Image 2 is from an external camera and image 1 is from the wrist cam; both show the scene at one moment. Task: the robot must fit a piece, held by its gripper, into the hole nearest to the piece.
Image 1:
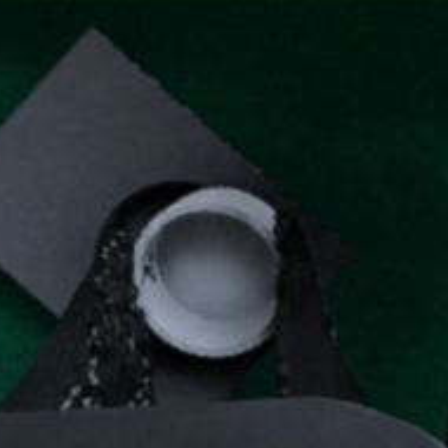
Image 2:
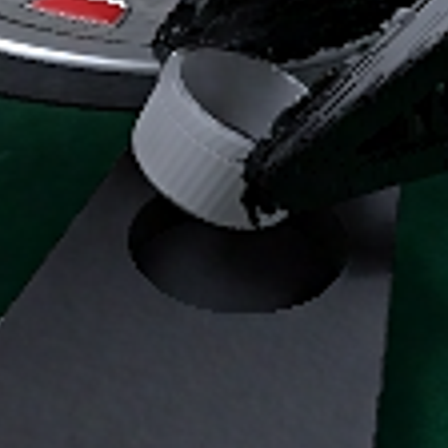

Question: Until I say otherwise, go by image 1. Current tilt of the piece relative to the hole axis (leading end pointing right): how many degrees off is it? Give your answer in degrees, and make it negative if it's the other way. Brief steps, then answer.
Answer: Leading end at (223, 257)
10 mm back along its center line: (214, 272)
If it were straight, that would be at (224, 257)
The difference has a component of 9.9 px left
At about 5.18 px/mm, that's 9.9 / 5.18 = 1.9 mm
Its rear end leans asin(1.9 / 10) = 11° that way, so its leading end points right
So: 11

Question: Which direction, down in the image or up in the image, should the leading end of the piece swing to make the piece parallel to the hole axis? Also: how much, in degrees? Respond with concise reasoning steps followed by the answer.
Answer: Leading end at (223, 257)
10 mm back along its center line: (214, 272)
If it were straight, that would be at (224, 257)
The difference has a component of 15.6 px down in the image
At about 5.19 px/mm, that's 15.6 / 5.19 = 3.0 mm
Its rear end leans asin(3.0 / 10) = 17° that way, so its leading end points up in the image
So: 17 degrees down
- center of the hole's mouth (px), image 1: (176, 263)
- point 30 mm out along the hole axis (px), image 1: (169, 262)
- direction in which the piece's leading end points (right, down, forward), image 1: [0.17, -0.26, 0.95]
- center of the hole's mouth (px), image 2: (241, 235)
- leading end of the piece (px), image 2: (213, 168)
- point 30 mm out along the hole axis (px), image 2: (262, 76)
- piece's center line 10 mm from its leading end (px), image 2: (240, 123)
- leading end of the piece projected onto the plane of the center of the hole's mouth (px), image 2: (209, 204)
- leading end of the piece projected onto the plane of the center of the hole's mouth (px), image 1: (222, 258)

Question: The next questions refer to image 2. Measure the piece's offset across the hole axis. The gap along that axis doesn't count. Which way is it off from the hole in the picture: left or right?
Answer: Left
